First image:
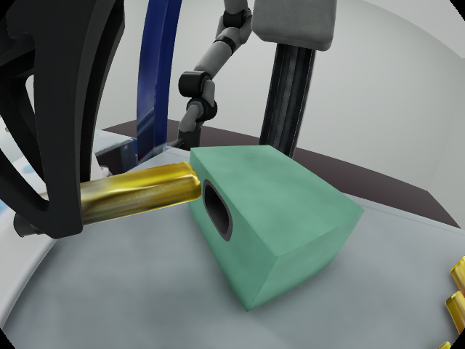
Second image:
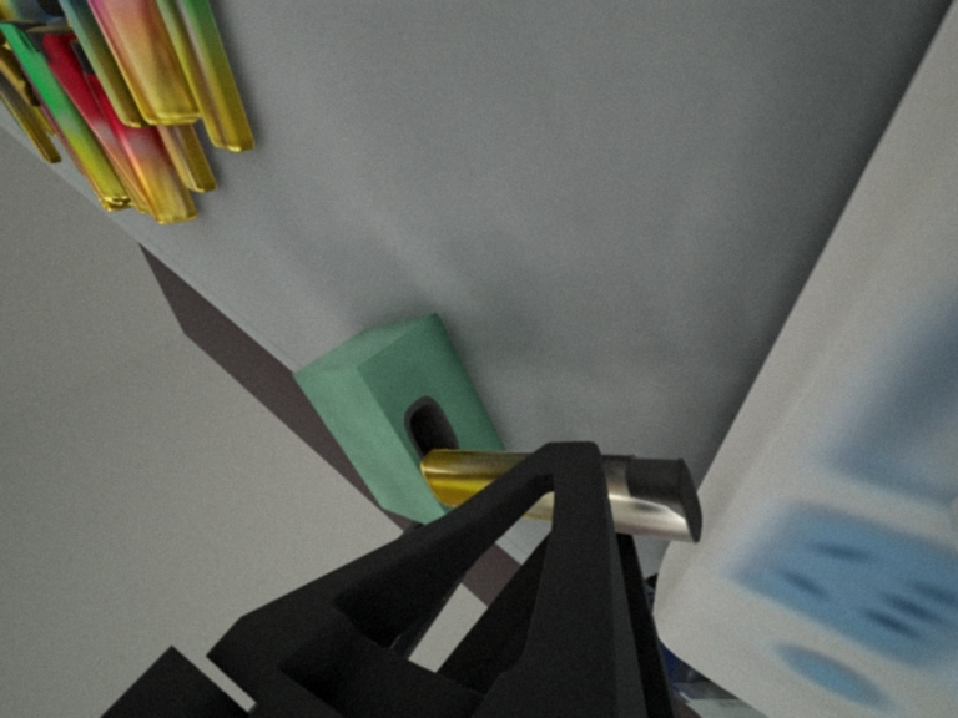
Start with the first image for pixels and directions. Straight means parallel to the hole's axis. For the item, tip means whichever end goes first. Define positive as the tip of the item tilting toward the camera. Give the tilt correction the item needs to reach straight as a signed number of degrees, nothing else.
-3

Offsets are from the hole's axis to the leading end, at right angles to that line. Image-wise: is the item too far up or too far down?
Too far up

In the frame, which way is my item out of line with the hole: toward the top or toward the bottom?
top

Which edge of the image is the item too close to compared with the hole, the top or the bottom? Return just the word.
top

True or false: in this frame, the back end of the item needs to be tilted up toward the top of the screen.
True

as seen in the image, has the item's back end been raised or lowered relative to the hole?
it's been lowered.
